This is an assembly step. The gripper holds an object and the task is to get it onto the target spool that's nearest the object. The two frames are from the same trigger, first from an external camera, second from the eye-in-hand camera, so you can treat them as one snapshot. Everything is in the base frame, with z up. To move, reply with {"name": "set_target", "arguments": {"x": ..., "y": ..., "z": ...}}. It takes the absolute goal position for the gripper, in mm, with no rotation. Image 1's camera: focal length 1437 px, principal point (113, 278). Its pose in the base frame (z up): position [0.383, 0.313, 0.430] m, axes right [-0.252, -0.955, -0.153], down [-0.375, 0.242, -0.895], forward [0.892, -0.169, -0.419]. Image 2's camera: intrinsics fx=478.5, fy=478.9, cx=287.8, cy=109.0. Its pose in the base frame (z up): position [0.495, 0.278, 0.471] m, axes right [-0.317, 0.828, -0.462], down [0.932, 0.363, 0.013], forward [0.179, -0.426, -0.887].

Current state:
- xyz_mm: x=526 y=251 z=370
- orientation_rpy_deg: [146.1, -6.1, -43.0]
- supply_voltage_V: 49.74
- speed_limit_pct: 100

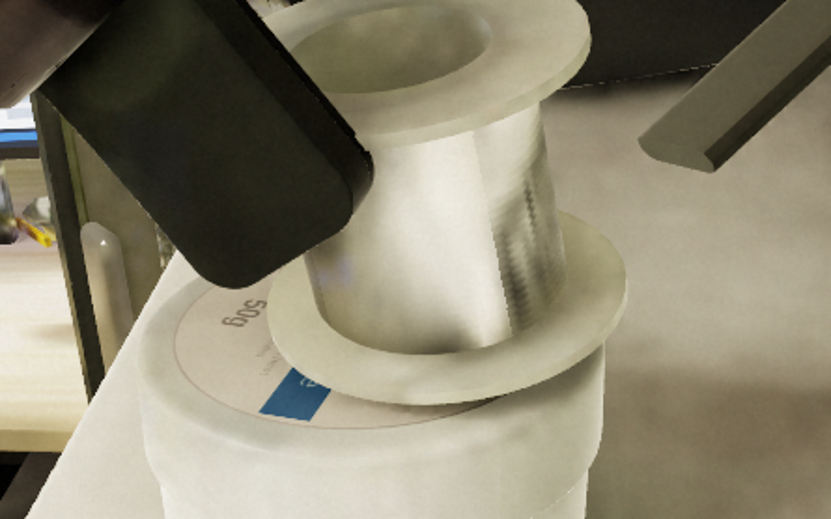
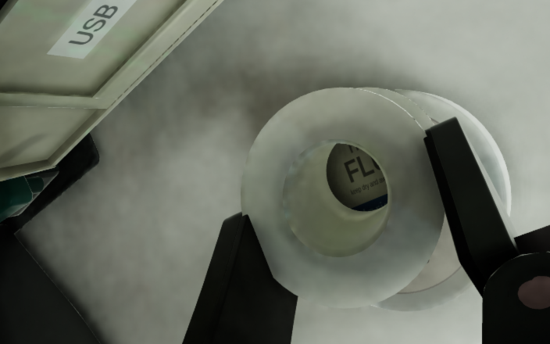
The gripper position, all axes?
x=526 y=251 z=370
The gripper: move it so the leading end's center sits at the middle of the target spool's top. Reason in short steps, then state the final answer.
Now at x=526 y=251 z=370
Move by x=5 y=8 z=-4
x: 526 + 5 = 531
y: 251 + 8 = 259
z: 370 - 4 = 366
=> {"name": "set_target", "arguments": {"x": 531, "y": 259, "z": 366}}
